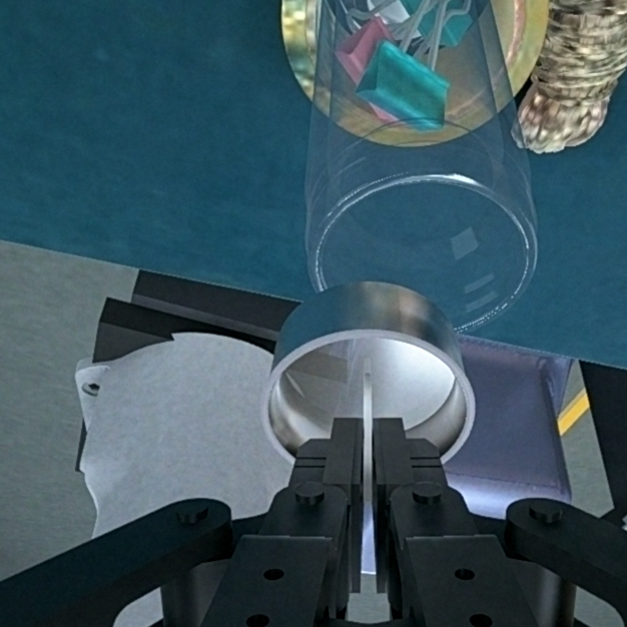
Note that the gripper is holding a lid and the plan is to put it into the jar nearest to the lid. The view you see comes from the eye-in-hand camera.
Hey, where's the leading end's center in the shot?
(367, 358)
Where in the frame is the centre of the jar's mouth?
(422, 268)
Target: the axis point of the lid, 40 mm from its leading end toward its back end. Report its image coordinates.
(367, 475)
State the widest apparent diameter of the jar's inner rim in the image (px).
204 px
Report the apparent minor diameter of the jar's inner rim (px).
151 px
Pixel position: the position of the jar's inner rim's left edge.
(320, 272)
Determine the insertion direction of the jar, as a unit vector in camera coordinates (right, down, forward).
[0.00, -0.79, 0.61]
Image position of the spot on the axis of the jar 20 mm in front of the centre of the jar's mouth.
(425, 323)
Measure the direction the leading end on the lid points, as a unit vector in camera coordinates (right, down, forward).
[0.00, -0.66, 0.75]
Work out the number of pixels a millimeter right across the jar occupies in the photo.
3.7
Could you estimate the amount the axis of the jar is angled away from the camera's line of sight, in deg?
43°
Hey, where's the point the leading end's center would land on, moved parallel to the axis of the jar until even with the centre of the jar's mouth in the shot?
(367, 295)
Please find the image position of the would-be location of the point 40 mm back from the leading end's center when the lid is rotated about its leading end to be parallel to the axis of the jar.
(367, 495)
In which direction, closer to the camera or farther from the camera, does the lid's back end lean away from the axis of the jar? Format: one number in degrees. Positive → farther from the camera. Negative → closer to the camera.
-11
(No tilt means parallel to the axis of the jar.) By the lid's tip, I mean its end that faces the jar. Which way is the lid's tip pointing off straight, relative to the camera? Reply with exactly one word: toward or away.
away
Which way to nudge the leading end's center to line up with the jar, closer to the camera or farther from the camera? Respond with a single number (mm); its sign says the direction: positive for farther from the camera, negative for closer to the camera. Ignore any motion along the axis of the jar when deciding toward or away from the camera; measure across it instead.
-9.4
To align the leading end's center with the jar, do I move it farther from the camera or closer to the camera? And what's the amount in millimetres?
closer, 9.4 mm
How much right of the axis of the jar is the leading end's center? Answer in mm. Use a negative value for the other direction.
-15.2
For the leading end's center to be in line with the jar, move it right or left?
right
